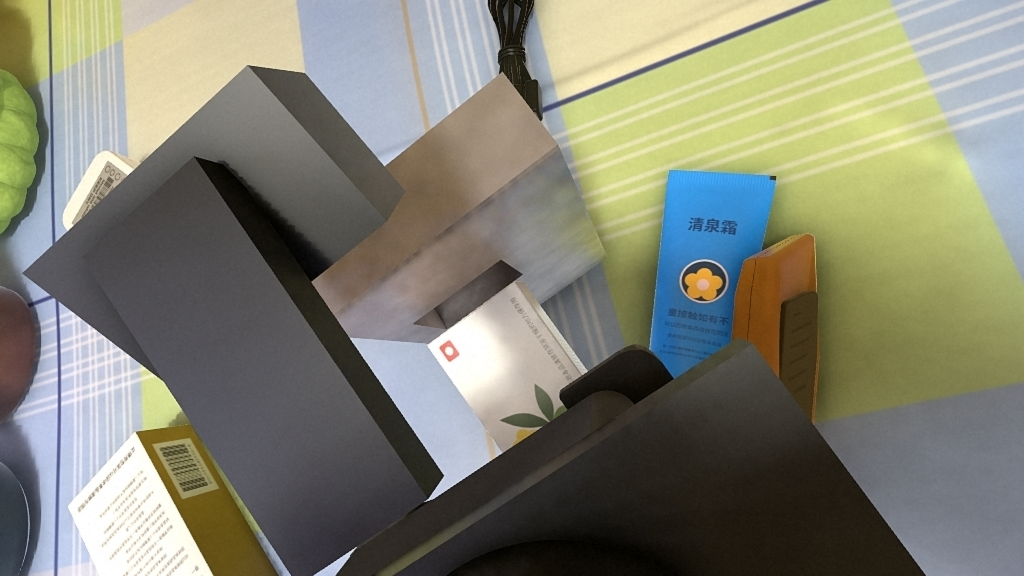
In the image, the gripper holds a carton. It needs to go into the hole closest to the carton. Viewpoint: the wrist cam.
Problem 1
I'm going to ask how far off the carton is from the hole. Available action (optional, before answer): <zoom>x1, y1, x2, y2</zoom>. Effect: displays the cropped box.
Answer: <zoom>350, 160, 570, 380</zoom>
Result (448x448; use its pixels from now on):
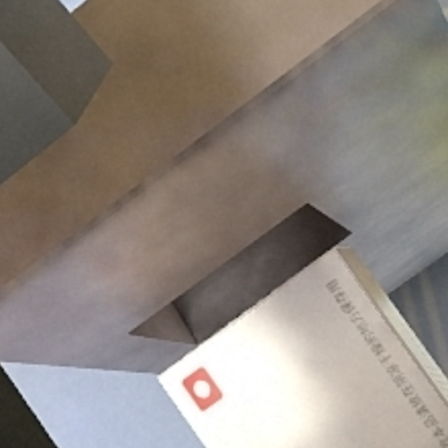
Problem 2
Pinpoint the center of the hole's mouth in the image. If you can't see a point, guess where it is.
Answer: (246, 280)
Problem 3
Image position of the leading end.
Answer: (260, 307)
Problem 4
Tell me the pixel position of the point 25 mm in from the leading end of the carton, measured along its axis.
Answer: (344, 425)
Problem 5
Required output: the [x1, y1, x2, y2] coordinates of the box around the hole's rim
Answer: [126, 202, 352, 345]
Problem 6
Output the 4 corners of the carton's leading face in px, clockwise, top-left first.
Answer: (155, 377), (335, 245), (351, 245), (197, 358)
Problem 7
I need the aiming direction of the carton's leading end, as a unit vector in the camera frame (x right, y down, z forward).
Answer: [-0.58, -0.81, 0.06]
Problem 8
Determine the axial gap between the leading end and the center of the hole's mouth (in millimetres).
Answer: 5.4 mm
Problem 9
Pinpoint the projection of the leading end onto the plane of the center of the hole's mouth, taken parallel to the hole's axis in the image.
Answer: (244, 281)
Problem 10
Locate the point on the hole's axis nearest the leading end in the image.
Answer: (262, 305)
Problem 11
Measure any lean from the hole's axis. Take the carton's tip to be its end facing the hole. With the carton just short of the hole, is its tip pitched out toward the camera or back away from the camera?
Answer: Out toward the camera
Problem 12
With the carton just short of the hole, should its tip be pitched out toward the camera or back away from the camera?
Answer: Back away from the camera
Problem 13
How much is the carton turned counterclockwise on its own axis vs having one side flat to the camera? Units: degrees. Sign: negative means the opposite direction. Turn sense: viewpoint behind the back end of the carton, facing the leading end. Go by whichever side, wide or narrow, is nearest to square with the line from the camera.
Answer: 11
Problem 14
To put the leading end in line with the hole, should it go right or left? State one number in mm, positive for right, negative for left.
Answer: 0.4
